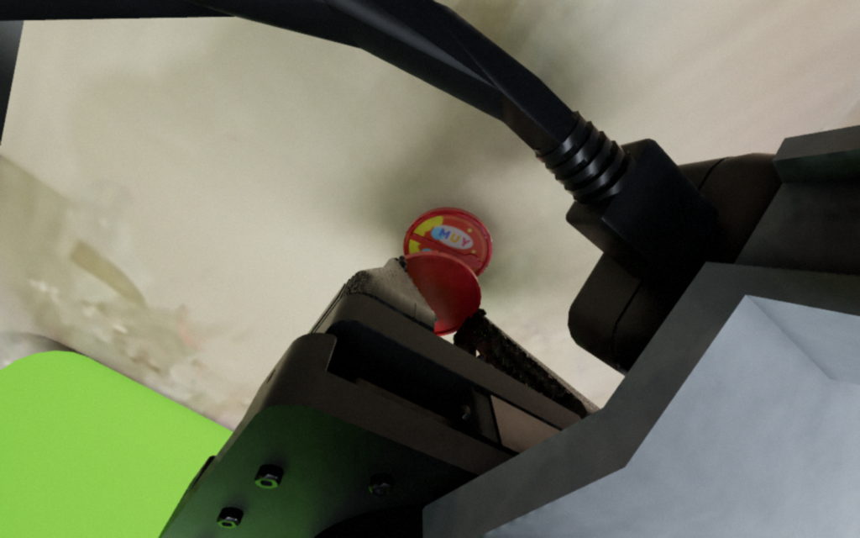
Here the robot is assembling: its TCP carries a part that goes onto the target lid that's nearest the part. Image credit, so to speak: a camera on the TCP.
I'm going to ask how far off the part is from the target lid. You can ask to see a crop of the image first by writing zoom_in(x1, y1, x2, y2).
zoom_in(340, 150, 570, 380)
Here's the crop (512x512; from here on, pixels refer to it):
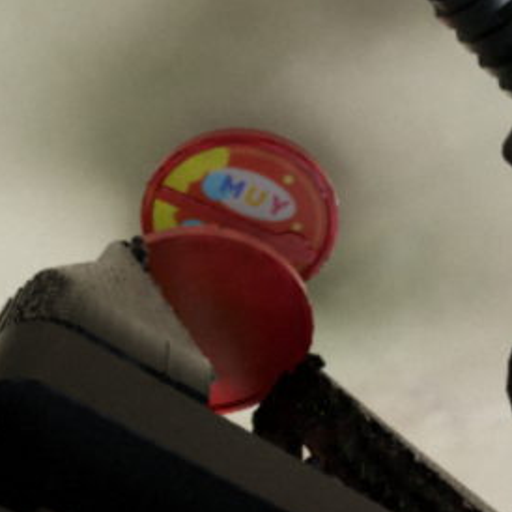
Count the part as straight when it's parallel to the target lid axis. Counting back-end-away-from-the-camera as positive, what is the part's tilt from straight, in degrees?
-4 degrees
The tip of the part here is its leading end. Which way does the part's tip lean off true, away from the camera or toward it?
Away
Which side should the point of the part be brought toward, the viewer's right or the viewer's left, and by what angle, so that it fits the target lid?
The viewer's right, 3°
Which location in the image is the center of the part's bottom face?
[199, 321]
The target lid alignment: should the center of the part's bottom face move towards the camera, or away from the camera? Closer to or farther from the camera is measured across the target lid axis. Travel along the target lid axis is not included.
Towards
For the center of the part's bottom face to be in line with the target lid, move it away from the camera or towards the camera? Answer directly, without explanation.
Towards
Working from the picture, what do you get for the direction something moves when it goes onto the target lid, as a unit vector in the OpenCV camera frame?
[0.09, -0.59, 0.80]
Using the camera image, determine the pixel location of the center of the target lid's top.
[238, 227]
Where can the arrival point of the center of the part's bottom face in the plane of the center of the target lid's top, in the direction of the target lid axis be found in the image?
[209, 247]
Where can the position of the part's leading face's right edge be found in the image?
[310, 330]
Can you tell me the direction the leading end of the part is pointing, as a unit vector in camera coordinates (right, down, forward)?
[0.03, -0.54, 0.84]
